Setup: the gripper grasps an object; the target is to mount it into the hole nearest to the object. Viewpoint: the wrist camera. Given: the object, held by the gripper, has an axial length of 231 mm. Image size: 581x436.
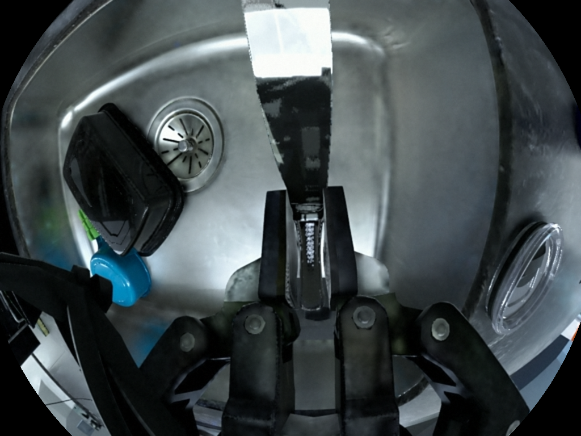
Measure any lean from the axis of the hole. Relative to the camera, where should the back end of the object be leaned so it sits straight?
Away from the camera
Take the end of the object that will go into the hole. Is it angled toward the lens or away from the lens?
Away from the lens
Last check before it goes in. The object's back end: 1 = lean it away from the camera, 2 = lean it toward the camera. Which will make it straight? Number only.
1
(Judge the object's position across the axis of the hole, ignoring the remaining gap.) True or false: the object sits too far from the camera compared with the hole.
True
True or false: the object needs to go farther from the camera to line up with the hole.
False
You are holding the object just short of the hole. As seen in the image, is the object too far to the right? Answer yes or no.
No
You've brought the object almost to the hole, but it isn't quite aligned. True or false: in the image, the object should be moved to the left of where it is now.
False
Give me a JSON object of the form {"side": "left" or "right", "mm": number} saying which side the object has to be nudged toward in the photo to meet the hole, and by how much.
{"side": "right", "mm": 6.3}
